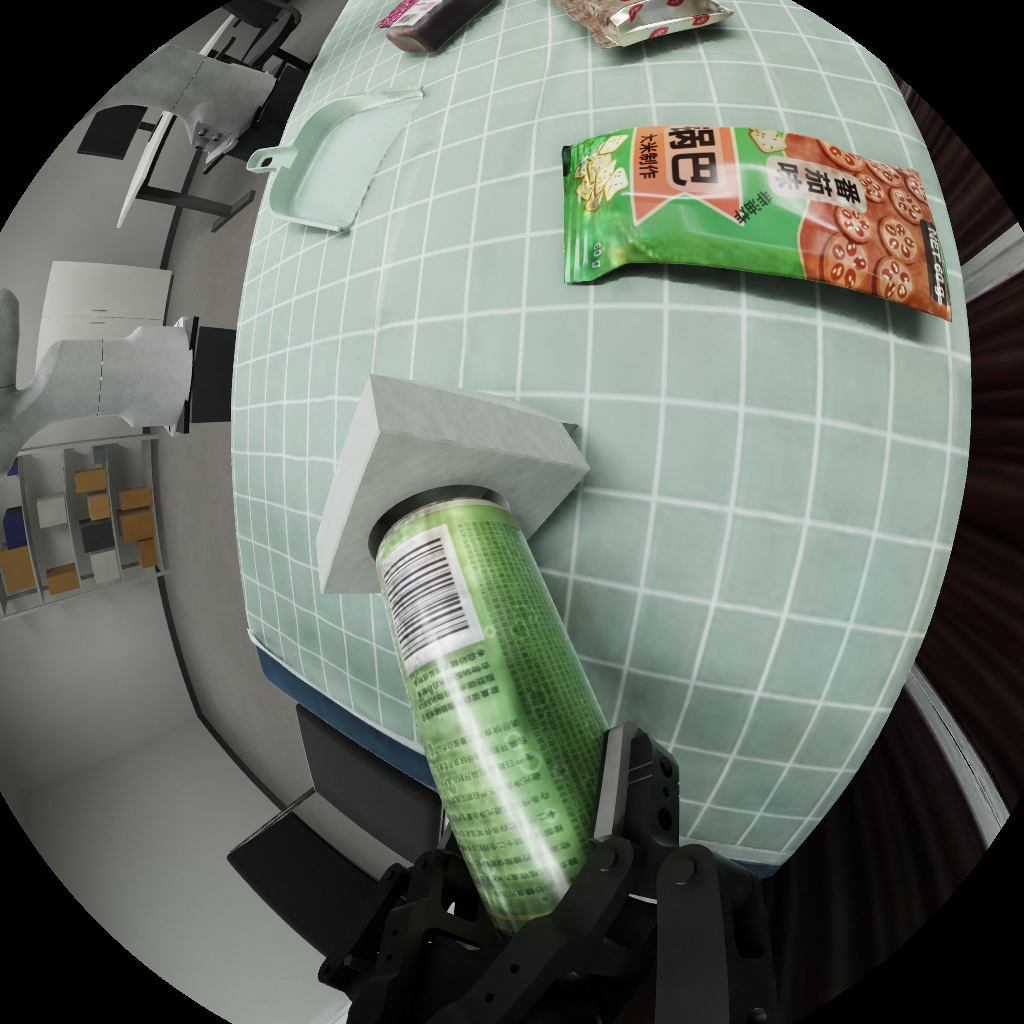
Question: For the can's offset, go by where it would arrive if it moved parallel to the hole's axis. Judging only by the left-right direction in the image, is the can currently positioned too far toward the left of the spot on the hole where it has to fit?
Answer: No
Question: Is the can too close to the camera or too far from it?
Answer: Too close
